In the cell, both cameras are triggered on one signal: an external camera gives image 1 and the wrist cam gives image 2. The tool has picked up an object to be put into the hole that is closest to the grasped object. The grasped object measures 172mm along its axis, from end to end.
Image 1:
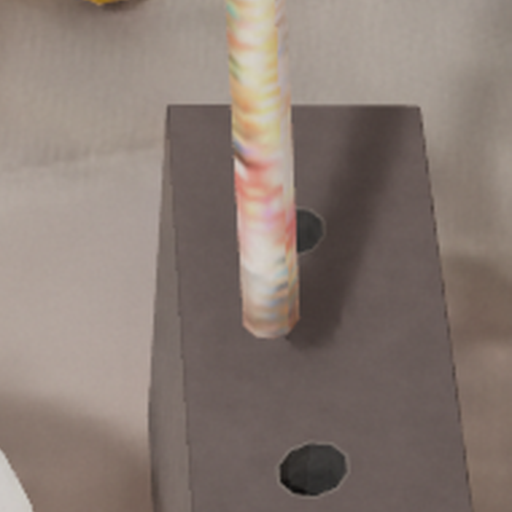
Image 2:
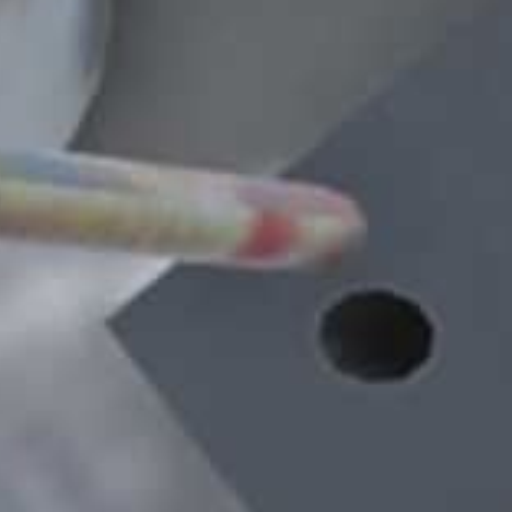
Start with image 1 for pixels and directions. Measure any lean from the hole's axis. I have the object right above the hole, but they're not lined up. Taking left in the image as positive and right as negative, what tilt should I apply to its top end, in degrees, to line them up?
-5°
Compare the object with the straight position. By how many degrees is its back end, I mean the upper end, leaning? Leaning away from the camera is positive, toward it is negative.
-5°
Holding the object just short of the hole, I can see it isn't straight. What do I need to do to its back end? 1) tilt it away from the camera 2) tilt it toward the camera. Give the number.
1
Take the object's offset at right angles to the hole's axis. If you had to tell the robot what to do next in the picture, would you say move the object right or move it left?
I'd say move it right.
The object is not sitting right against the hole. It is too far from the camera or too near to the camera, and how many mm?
Too far from the camera, by 3.4 mm.
